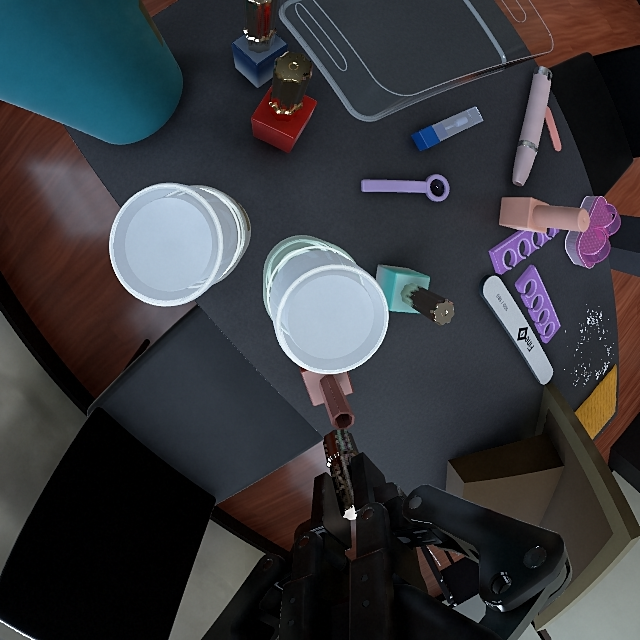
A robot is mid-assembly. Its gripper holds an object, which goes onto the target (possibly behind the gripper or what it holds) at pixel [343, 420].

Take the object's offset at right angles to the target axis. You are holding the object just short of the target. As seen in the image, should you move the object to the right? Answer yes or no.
Yes

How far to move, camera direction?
7 mm toward the camera.

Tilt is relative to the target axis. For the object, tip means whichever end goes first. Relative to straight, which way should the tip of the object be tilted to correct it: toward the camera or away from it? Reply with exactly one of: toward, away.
away

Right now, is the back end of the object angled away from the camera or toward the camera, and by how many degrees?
Away from the camera, 9 degrees

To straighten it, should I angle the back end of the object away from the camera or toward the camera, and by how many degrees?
Toward the camera, 9 degrees

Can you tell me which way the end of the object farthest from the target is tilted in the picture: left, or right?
Left

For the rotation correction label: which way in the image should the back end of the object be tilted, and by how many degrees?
Right, 2°
